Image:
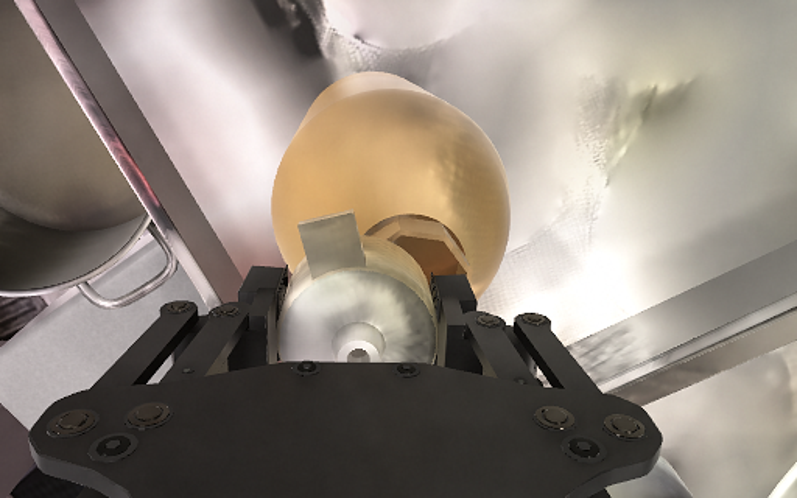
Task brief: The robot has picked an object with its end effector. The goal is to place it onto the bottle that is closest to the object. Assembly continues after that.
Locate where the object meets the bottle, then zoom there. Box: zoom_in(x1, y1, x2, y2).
zoom_in(160, 58, 600, 498)
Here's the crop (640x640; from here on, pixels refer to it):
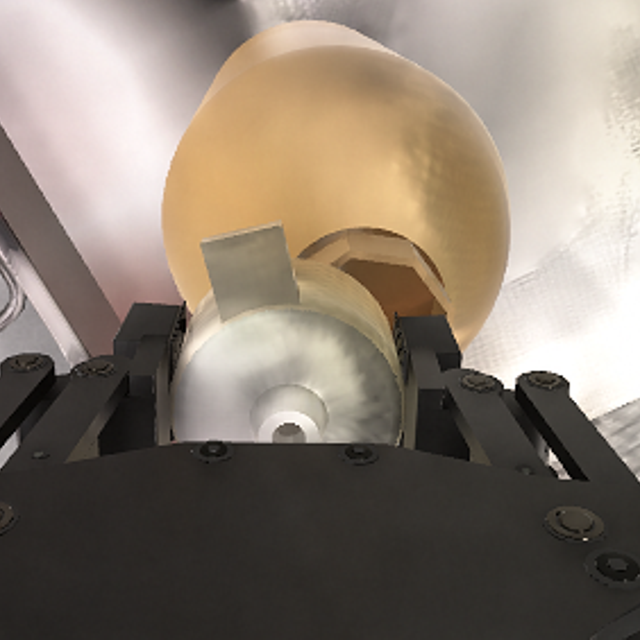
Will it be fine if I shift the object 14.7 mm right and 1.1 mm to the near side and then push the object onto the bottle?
Yes. It's already straight, so go ahead.
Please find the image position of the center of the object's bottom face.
(289, 355)
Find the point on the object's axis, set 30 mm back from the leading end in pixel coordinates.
(289, 438)
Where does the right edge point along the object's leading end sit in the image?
(393, 343)
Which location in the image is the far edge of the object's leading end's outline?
(301, 448)
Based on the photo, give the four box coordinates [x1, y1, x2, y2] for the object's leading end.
[182, 255, 393, 448]
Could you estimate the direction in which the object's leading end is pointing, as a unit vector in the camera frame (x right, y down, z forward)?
[-0.06, -0.33, 0.94]
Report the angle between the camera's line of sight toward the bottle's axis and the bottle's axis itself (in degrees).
22°
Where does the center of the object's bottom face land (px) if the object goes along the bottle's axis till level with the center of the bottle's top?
(289, 347)
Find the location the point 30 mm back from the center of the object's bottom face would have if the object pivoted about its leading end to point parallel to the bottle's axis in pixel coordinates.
(290, 435)
